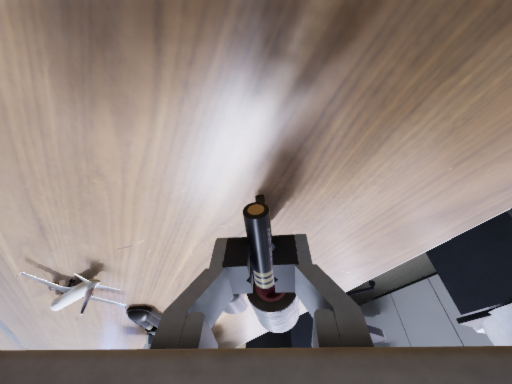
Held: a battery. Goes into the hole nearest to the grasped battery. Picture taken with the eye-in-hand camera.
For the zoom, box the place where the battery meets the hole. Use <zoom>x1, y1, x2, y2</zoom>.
<zoom>190, 210, 320, 340</zoom>
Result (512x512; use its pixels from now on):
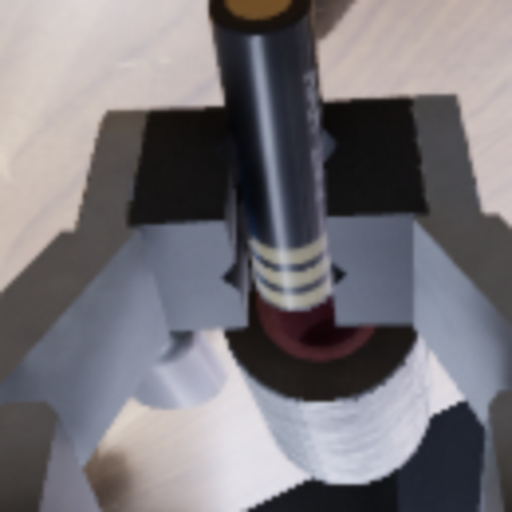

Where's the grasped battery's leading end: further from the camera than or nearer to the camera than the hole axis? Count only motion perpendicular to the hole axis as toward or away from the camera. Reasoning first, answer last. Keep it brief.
Leading end at [297, 280], hole at [320, 293]
Gap along the axis ≈ 18.6 mm
Pushed straight in, it lands at [314, 339]
Its miss has a component of 41.7 px nearer to the camera
Scale that way ≈ 7.16 px/mm
Offset = 41.7 / 7.16 = 5.8 mm
Answer: nearer

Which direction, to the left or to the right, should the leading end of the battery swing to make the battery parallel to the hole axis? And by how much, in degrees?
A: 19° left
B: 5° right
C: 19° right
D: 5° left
B

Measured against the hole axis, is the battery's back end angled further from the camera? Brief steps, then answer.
Leading end at [297, 280]
30 mm back along its center line: [273, 106]
If it were straight, that would be at [257, 151]
The difference has a component of 41.8 px further from the camera
At about 8.24 px/mm, that's 41.8 / 8.24 = 5.1 mm
Its back end leans asin(5.1 / 30) = 10° that way, so its leading end points nearer to the camera
Answer: yes

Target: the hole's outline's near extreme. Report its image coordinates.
[335, 345]

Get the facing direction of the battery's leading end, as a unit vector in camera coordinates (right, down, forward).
[0.11, 0.83, 0.55]

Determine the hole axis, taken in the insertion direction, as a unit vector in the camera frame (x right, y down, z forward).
[0.16, 0.70, 0.69]
